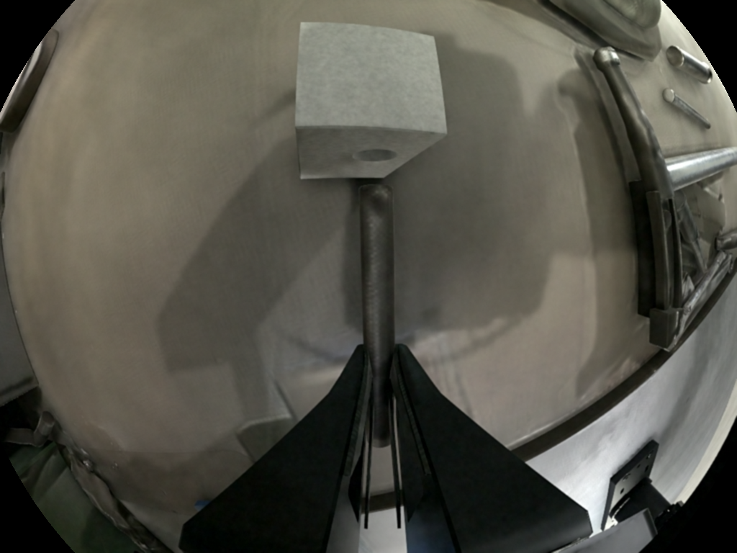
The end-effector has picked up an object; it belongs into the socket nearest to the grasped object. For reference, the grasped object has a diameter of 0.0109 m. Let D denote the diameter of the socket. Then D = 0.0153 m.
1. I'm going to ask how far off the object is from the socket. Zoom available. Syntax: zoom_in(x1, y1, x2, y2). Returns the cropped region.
zoom_in(230, 30, 480, 280)
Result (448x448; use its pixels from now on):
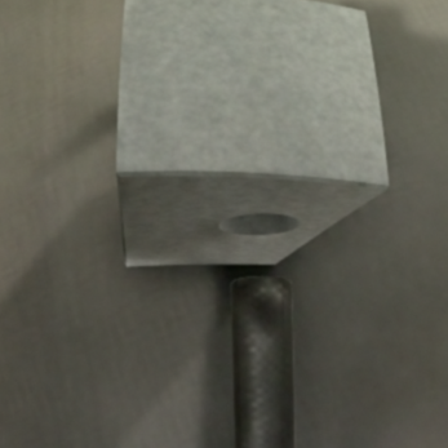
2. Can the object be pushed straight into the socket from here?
Not yet. Move the object 4.3 mm to the far side. Then push it straight in.
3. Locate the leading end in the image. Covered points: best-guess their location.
(261, 280)
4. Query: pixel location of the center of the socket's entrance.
(259, 225)
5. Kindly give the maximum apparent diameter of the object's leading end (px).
61
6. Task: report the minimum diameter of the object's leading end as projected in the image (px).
10
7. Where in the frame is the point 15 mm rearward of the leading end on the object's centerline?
(263, 363)
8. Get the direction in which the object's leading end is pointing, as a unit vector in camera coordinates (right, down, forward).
[-0.03, -0.99, -0.15]
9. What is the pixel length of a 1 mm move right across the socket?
5.3
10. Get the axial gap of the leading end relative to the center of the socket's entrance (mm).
11.5
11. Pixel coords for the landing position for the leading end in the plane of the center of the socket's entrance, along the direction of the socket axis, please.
(258, 218)
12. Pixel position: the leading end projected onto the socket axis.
(262, 284)
